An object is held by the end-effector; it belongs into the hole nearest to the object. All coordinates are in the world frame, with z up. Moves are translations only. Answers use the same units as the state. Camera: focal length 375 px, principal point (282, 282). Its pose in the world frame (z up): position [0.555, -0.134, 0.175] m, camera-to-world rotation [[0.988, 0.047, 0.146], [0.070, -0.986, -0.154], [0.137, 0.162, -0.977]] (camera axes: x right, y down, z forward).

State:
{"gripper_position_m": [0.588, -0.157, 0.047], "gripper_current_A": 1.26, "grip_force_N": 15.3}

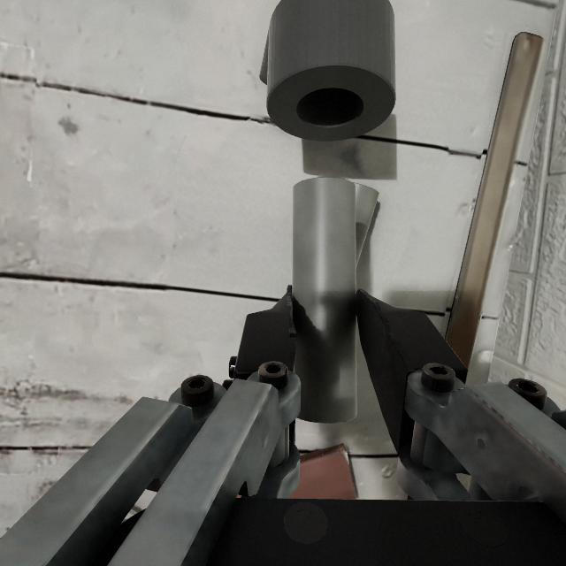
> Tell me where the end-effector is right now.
[0.588, -0.157, 0.047]
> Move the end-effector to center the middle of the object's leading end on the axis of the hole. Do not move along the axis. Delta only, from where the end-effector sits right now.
[0.001, 0.001, 0.002]
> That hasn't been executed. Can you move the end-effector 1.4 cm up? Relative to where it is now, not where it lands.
[0.000, 0.000, 0.014]
